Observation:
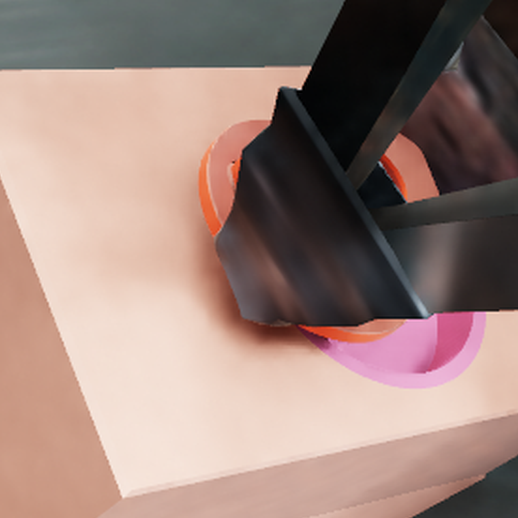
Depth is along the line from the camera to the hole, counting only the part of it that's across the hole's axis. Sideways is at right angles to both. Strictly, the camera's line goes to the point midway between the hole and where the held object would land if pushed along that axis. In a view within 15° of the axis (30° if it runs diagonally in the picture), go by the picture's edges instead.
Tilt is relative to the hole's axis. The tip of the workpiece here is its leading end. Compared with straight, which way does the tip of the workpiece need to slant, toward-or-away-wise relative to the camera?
Away from the camera
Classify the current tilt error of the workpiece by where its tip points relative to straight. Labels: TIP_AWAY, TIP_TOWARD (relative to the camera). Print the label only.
TIP_TOWARD
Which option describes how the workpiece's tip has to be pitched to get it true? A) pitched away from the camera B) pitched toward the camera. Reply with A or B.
A
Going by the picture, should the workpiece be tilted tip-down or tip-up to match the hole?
tip-up
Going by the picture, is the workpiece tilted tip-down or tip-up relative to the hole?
tip-down
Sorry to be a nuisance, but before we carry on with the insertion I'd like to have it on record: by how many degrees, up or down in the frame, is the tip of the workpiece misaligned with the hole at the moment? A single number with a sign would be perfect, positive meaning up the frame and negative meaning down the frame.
-3°
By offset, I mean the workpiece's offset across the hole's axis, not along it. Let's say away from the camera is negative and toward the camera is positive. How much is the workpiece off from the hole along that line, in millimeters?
+14.9 mm
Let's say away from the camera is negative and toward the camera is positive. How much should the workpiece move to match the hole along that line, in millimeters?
-14.9 mm
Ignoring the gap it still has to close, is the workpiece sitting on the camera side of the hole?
Yes
